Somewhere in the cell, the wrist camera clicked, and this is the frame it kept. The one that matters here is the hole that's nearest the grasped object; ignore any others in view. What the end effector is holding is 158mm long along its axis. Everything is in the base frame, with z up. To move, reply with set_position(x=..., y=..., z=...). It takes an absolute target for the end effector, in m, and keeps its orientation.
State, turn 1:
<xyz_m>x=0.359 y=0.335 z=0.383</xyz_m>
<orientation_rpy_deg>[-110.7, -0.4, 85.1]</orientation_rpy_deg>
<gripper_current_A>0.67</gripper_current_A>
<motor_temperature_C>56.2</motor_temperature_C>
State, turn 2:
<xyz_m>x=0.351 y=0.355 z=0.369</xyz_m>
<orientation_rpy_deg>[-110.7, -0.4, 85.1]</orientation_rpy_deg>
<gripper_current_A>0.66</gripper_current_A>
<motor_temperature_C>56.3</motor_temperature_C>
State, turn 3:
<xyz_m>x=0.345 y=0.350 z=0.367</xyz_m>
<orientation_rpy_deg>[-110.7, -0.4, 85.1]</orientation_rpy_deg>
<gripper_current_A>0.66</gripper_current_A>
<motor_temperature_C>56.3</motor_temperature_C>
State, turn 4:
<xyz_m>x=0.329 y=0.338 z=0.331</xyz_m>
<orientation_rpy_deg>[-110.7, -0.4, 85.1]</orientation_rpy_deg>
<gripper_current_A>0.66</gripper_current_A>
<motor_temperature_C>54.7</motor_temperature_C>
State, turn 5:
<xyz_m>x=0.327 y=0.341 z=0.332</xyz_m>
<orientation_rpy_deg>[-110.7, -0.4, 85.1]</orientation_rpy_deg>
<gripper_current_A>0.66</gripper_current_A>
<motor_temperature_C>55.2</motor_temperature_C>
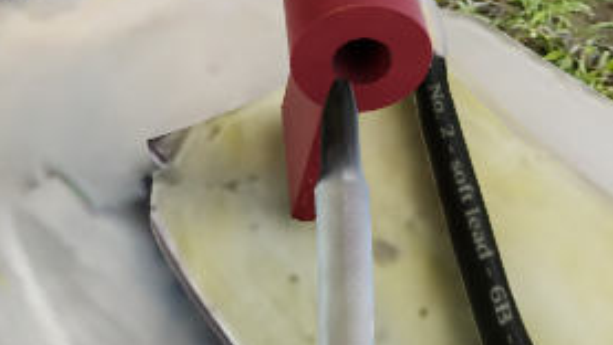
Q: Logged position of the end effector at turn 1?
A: x=0.359 y=0.335 z=0.383
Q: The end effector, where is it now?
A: x=0.327 y=0.341 z=0.332
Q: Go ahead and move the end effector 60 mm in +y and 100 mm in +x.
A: set_position(x=0.427, y=0.401, z=0.332)
